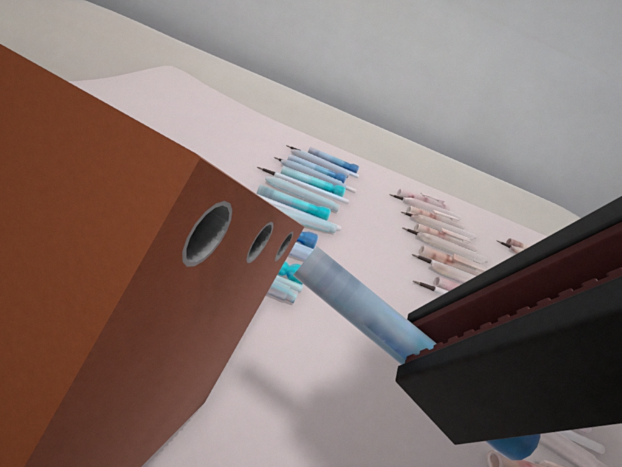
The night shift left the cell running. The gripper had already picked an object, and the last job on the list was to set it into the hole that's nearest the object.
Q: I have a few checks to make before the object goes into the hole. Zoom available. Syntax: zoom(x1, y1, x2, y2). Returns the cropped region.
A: zoom(210, 110, 500, 400)
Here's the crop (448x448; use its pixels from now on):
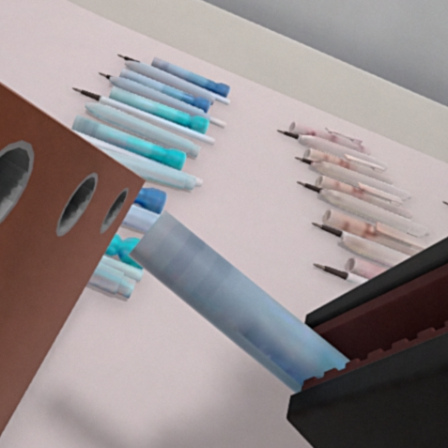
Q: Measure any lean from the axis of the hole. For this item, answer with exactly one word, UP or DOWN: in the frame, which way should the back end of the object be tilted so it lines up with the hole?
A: UP
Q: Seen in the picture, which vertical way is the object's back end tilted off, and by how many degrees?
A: Down, 9°
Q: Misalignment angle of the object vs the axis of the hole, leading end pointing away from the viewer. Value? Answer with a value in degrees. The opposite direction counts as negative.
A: -7
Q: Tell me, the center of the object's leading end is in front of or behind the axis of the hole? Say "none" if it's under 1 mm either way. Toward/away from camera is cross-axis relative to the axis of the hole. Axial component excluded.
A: in front
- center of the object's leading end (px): (146, 232)
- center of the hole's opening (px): (77, 204)
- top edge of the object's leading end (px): (165, 209)
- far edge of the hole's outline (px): (84, 208)
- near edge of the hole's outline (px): (69, 200)
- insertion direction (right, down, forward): [-0.86, -0.49, 0.14]
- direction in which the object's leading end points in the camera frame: [-0.77, -0.63, 0.04]
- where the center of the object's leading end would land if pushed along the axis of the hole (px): (81, 194)
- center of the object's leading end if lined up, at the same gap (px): (141, 242)
